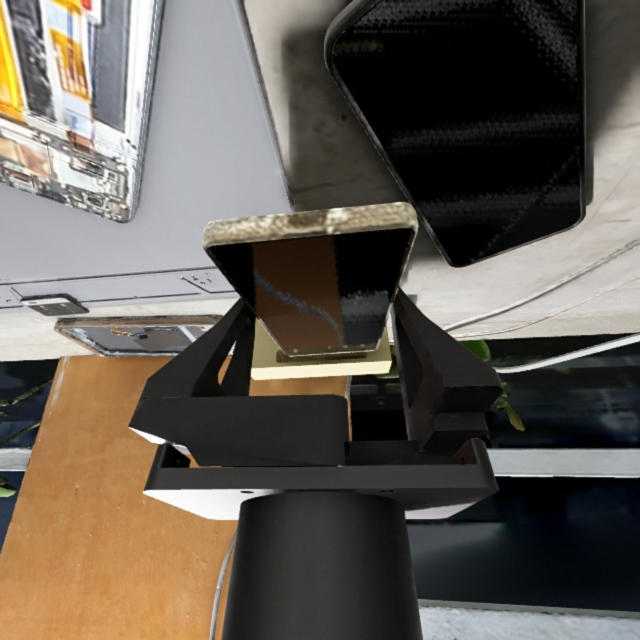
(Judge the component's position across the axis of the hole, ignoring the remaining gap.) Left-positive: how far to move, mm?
9.3 mm
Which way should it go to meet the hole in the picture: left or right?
Left
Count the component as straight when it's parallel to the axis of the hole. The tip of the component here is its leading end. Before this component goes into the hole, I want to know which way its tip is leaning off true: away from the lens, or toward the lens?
Away from the lens
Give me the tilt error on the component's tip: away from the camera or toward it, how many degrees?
Away from the camera, 8°
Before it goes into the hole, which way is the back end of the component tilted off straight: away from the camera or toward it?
The back end is tilted 8° toward the camera.
